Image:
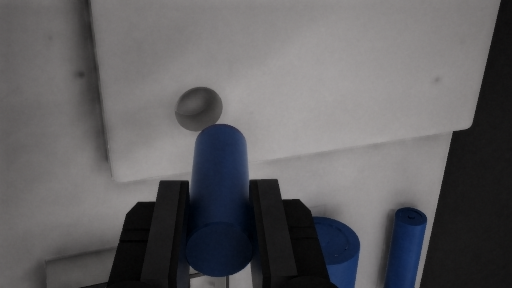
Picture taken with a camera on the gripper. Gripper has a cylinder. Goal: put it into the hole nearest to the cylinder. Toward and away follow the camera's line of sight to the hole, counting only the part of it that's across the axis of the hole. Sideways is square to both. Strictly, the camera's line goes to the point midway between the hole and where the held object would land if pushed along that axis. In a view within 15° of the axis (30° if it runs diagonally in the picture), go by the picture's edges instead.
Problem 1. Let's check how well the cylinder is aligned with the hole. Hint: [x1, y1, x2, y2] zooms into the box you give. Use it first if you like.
[90, 0, 360, 270]
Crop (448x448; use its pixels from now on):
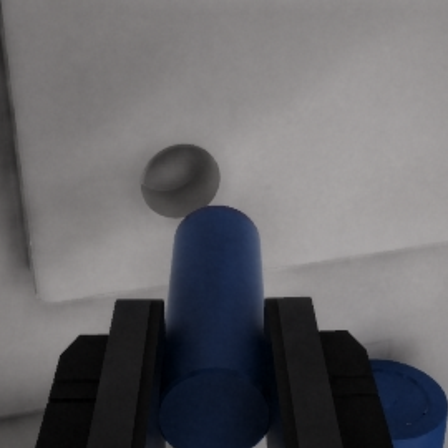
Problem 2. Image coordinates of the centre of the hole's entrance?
[181, 182]
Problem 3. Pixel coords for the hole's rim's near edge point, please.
[162, 150]
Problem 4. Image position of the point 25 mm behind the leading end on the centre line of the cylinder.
[217, 315]
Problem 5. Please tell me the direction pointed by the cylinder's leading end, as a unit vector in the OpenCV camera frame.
[-0.06, -0.47, 0.88]
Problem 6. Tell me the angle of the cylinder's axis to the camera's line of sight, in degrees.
28
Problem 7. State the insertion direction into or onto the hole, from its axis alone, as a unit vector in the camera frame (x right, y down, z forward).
[-0.32, -0.46, 0.83]
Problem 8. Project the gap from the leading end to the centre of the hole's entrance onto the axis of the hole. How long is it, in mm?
27 mm
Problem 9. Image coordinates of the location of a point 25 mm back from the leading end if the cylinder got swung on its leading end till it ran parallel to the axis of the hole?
[258, 314]
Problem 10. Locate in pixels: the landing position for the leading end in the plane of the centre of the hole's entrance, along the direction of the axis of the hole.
[182, 182]
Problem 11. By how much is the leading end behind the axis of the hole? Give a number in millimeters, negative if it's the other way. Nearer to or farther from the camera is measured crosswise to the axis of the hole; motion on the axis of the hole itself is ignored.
0
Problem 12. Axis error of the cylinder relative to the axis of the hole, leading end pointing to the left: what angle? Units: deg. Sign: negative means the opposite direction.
-13
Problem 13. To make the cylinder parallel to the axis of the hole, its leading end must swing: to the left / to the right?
left
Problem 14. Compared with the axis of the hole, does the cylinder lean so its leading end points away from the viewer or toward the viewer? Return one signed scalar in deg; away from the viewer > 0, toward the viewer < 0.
7
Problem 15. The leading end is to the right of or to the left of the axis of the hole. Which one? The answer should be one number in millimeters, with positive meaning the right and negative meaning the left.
0
